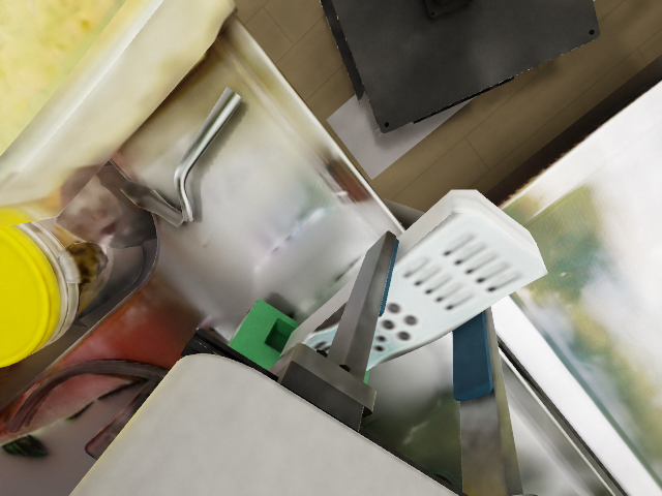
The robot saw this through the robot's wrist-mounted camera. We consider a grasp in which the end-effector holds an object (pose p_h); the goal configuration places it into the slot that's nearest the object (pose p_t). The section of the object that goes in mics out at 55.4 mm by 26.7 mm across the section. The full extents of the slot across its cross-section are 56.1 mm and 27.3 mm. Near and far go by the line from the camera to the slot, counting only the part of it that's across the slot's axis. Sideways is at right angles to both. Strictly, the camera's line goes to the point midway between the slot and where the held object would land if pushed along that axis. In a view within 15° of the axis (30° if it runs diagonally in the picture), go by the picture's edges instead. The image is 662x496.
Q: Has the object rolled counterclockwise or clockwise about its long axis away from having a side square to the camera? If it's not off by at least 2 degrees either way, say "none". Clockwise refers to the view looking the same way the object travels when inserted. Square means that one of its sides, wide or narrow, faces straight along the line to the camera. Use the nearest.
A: Counterclockwise
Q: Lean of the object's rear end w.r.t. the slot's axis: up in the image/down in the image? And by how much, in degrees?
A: Down, 1 degree
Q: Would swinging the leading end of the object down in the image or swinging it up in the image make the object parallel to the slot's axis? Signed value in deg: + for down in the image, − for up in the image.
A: 1
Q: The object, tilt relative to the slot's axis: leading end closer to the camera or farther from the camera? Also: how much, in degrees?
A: Closer, 2 degrees
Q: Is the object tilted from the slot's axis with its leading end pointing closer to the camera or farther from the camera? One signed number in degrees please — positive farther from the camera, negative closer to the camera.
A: -2
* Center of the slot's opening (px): [299, 347]
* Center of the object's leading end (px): [313, 362]
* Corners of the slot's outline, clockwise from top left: [277, 316], [331, 350], [322, 378], [263, 342]
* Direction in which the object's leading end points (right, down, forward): [-0.54, 0.58, 0.61]
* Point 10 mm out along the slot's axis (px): [304, 342]
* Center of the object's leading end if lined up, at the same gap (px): [302, 344]
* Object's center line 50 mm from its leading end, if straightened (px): [347, 337]
